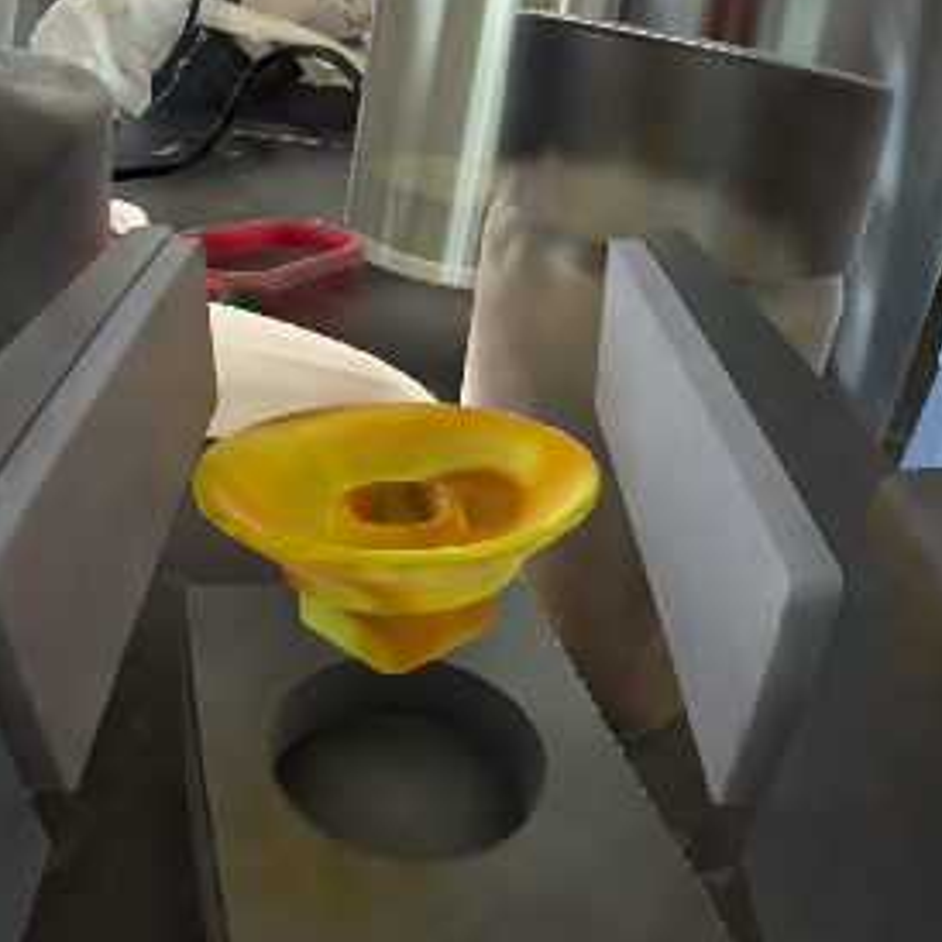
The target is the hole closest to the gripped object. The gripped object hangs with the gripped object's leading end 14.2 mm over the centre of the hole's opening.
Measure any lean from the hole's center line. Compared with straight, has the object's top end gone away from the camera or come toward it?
Away
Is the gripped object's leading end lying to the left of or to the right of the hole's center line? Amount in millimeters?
3 mm left
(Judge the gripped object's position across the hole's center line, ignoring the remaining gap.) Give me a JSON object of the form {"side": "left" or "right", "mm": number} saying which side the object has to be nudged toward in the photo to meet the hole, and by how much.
{"side": "right", "mm": 3}
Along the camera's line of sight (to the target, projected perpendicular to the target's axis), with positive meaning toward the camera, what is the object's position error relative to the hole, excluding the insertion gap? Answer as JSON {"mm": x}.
{"mm": -3}
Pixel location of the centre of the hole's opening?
x=408, y=748
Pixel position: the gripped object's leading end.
x=397, y=622
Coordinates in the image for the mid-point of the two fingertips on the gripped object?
x=405, y=322
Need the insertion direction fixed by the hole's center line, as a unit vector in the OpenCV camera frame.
[-0.14, 0.91, 0.38]
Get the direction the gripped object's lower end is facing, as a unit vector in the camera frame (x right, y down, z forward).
[-0.01, 0.97, 0.25]
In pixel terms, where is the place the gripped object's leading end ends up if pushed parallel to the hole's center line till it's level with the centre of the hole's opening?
x=380, y=720
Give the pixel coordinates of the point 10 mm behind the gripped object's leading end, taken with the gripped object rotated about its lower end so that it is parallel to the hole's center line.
x=411, y=540
